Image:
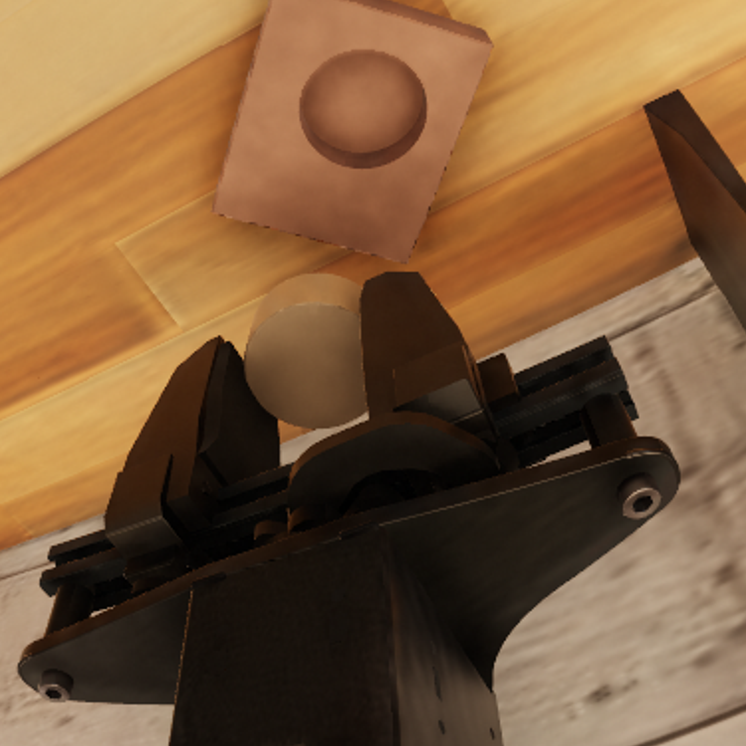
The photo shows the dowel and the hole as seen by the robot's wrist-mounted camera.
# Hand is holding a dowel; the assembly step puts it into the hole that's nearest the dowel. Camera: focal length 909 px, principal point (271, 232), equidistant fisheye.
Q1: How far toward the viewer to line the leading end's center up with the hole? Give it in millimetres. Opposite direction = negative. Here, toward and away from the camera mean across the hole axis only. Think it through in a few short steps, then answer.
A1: Leading end at (319, 334), hole at (363, 110)
Gap along the axis ≈ 33.9 mm
Pushed straight in, it lands at (319, 248)
Its miss has a component of 135.3 px away from the viewer
Scale that way ≈ 4.04 px/mm
Offset = 135.3 / 4.04 = 33.5 mm
Answer: 33.5
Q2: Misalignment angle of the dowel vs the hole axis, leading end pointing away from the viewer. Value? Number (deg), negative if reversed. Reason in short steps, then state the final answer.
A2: If it were straight, the dowel would be seen about 36° from end-on
It's seen about 26° from end-on
Its back end leans 36 - 26 = 10° toward the viewer, so its leading end points away from the viewer
Answer: 10
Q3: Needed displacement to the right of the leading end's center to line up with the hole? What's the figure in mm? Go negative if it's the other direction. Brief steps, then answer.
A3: Leading end at (319, 334), hole at (363, 110)
Gap along the axis ≈ 33.9 mm
Pushed straight in, it lands at (319, 248)
Its miss has a component of 50.2 px to the left
Scale that way ≈ 4.5 px/mm
Offset = 50.2 / 4.5 = 11.2 mm
Answer: 11.2
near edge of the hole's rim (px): (360, 49)
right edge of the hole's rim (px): (427, 108)
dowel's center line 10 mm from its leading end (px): (316, 357)
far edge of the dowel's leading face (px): (321, 392)
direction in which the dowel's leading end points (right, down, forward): [0.09, -0.34, 0.94]
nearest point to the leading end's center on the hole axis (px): (371, 180)
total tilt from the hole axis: 10°
